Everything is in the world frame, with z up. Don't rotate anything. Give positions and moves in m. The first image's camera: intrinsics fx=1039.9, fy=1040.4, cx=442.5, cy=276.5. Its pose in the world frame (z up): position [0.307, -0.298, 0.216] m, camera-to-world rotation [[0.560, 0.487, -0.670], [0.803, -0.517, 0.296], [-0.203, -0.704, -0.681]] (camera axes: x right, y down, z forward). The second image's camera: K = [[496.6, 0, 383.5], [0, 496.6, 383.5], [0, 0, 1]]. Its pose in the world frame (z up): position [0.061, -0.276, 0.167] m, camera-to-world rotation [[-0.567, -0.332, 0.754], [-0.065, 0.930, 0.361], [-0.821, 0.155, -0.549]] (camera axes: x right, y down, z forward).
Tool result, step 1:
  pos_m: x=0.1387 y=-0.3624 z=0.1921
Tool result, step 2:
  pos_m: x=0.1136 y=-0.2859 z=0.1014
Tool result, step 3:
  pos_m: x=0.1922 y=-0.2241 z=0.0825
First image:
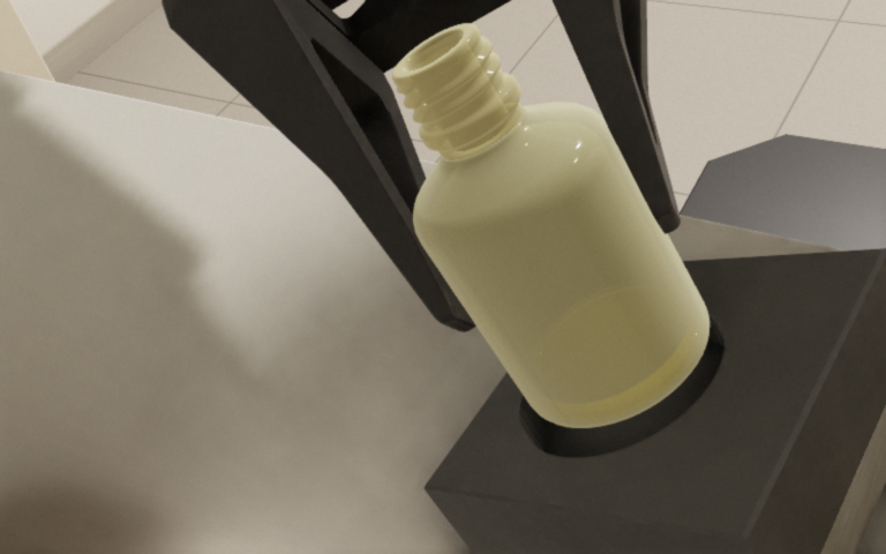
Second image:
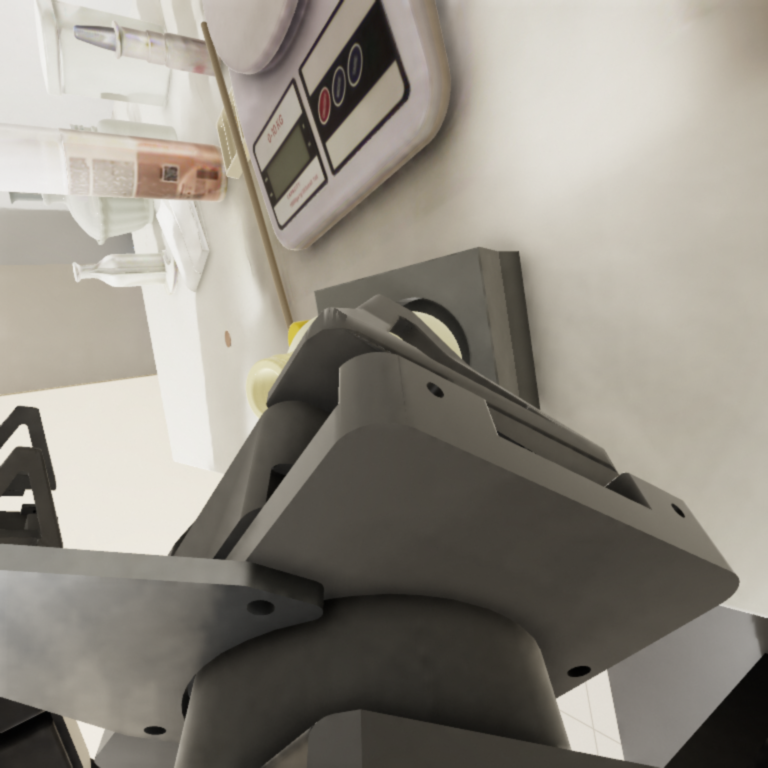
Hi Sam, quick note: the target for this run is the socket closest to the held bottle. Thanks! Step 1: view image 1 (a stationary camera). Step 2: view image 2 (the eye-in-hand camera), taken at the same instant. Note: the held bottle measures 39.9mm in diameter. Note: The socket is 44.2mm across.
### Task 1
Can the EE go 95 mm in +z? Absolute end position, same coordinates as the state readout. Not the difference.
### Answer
x=0.1922 y=-0.2241 z=0.1775
